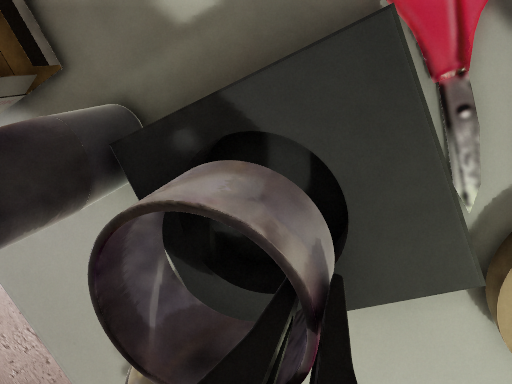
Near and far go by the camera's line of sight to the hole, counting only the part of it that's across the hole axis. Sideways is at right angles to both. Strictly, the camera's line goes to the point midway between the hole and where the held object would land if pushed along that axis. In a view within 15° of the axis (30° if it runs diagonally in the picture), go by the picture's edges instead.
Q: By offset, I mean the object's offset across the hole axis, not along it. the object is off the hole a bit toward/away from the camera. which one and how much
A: away, 7.4 mm
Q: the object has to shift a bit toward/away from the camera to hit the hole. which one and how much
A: toward, 7.4 mm
